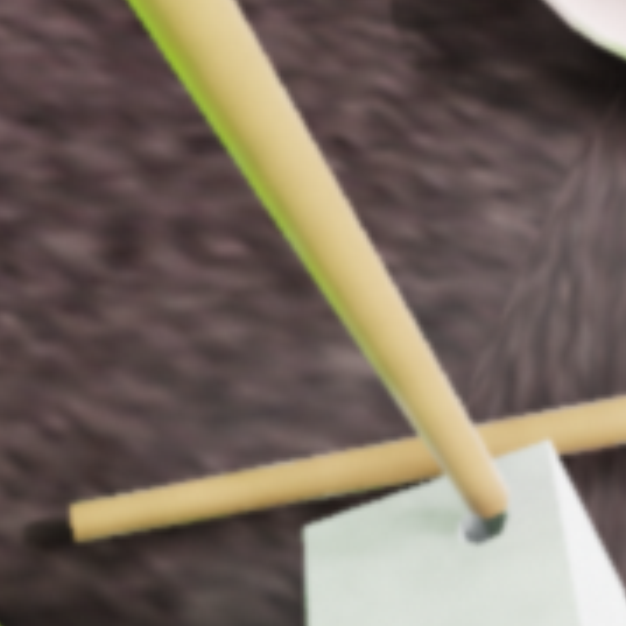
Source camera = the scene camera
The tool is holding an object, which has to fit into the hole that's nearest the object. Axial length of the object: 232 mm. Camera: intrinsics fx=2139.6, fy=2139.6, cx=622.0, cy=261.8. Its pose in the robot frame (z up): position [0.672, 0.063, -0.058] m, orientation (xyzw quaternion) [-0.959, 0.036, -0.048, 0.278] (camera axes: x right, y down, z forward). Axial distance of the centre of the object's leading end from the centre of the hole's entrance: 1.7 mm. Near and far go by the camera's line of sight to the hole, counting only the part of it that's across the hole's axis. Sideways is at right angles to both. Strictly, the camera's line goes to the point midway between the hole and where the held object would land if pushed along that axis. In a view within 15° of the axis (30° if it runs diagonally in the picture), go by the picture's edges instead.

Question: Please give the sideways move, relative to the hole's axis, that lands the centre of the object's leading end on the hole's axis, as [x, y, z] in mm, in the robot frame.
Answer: [-1.3, -1.4, 0.0]
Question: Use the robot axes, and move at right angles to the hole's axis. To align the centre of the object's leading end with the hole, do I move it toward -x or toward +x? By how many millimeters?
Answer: 1.3 mm -x
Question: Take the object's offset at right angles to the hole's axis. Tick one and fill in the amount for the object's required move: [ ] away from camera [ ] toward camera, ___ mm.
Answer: Toward camera, 0.9 mm
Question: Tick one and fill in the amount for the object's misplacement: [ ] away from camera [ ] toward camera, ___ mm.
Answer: Away from camera, 0.9 mm
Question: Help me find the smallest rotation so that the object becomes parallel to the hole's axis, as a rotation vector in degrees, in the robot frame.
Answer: [-18, -6, -5]
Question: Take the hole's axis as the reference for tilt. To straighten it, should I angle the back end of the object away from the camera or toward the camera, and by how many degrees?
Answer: Away from the camera, 19 degrees
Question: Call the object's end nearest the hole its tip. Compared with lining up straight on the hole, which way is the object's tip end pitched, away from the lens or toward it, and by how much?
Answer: Away from the lens, 19°
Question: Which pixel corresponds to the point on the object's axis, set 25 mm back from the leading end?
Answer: (418, 384)
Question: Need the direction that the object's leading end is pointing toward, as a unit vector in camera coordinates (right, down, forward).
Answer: [0.21, 0.51, 0.83]
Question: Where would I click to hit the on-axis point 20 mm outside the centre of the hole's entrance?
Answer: (408, 386)
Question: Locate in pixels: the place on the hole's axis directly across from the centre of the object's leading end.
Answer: (476, 512)
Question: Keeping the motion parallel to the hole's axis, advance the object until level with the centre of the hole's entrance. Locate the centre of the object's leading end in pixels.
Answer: (494, 510)
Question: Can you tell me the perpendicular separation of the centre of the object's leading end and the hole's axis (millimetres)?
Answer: 2.0
